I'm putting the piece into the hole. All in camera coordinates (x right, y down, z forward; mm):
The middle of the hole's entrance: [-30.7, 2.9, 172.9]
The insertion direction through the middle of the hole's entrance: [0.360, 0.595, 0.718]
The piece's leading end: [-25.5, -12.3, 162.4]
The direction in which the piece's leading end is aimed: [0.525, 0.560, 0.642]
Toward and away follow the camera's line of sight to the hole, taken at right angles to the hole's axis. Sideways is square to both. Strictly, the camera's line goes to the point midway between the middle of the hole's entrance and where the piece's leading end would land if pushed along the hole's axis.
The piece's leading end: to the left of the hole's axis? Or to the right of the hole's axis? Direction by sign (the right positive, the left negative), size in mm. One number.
12.1
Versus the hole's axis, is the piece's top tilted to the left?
yes
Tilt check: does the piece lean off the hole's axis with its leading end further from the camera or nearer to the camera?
nearer
